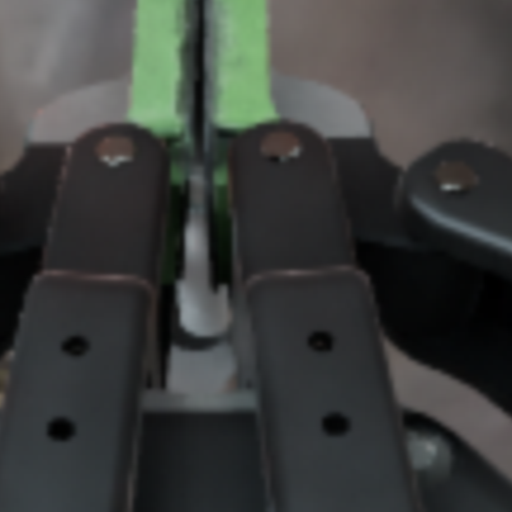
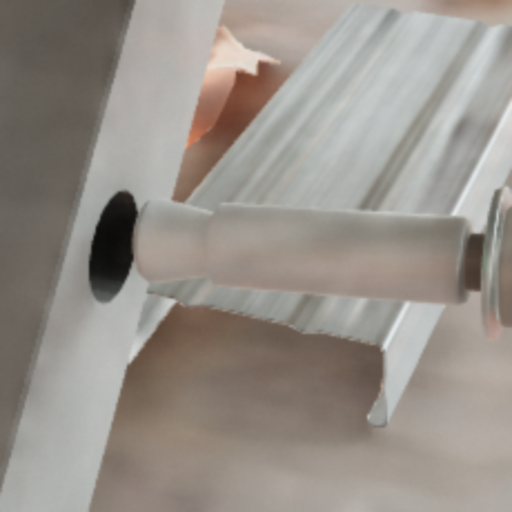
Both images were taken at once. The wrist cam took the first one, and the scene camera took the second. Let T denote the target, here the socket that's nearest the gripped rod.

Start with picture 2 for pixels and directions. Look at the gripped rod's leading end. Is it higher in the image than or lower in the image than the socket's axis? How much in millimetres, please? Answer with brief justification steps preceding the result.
Leading end at (139, 239), socket at (114, 247)
Gap along the axis ≈ 3.9 mm
Pushed straight in, it lands at (108, 232)
Its miss has a component of 12.7 px toward the top of the picture
Scale that way ≈ 8.54 px/mm
Offset = 12.7 / 8.54 = 1.5 mm
So: 1.5 mm higher
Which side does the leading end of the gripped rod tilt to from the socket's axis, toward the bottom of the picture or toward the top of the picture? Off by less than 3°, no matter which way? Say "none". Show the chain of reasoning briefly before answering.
Leading end at (139, 239)
20 mm back along its center line: (307, 250)
If it were straight, that would be at (303, 274)
The difference has a component of 23.6 px toward the top of the picture
At about 9.02 px/mm, that's 23.6 / 9.02 = 2.6 mm
Its back end leans asin(2.6 / 20) = 7° that way, so its leading end points toward the bottom of the picture
So: Down
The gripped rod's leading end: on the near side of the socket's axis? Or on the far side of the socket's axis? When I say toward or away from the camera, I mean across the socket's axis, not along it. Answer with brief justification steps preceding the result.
Picture 2: leading end at (139, 239), socket at (114, 247)
Picture 1: leading end at (205, 322), socket at (195, 326)
Let g be the gap along the axis, d the offset away from picture 2's camera, and s the offset downward in picture 2
s ≈ -1.5 mm
In picture 2 it looks 2.6 mm out along the axis: 0.92 g + 0.38 d = 2.6
In picture 1 it looks 2.0 mm across the axis (right is positive): -0.92 d + 0.39 s = 2.0
Solving: g = 4.0 mm, d = -2.8 mm
So: Near side
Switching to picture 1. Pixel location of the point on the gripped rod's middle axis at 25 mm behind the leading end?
(204, 240)
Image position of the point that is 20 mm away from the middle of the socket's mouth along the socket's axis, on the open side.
(199, 255)
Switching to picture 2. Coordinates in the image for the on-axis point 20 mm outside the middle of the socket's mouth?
(273, 281)
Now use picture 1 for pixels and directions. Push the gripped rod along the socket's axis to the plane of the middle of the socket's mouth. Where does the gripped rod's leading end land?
(204, 335)
